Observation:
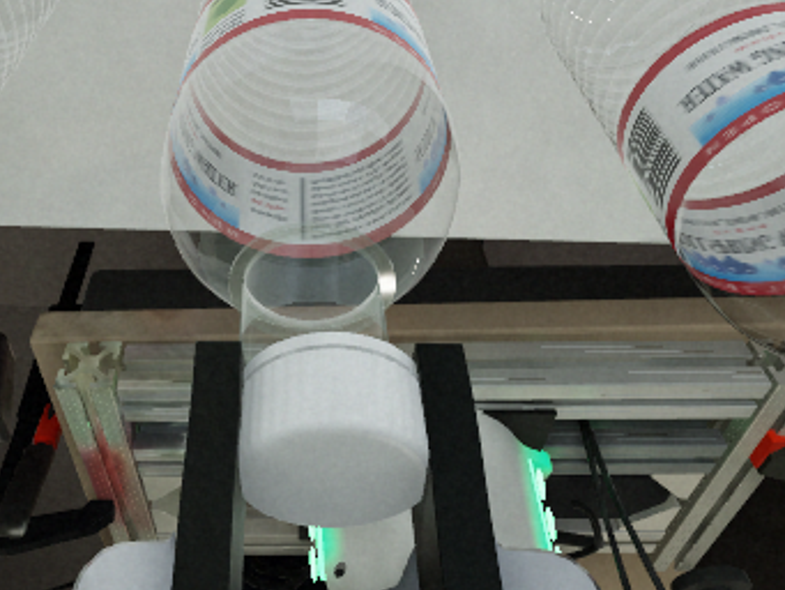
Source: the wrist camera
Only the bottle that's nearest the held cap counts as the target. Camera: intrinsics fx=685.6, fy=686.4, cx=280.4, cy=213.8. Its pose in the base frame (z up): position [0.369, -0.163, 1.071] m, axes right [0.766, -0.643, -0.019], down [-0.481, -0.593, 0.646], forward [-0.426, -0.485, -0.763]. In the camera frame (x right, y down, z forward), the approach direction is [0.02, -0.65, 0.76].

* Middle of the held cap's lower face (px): (330, 393)
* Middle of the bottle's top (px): (311, 290)
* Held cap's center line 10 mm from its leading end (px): (332, 451)
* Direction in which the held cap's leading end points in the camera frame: [0.02, -0.63, 0.78]
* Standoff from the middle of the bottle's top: 21.7 mm
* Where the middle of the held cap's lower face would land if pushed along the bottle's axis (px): (325, 289)
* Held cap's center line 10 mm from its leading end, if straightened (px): (332, 452)
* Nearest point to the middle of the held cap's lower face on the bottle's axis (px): (314, 394)
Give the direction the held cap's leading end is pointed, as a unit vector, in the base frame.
[-0.01, -0.02, -1.00]
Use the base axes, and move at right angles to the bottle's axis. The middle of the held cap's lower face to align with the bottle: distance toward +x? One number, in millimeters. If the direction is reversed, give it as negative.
-2.1
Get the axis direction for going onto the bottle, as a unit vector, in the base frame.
[0.00, 0.00, -1.00]
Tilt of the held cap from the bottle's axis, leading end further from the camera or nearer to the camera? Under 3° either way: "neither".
neither
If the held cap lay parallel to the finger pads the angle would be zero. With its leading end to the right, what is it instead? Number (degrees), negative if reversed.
0
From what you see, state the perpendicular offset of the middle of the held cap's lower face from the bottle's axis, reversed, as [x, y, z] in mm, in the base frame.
[-2.1, 1.4, 0.0]
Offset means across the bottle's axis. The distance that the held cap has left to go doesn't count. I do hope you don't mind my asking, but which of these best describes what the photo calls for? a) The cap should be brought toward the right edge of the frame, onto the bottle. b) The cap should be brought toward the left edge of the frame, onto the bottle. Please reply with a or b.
b
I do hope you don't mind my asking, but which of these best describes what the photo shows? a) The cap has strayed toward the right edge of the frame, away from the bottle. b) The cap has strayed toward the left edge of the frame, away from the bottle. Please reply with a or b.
a
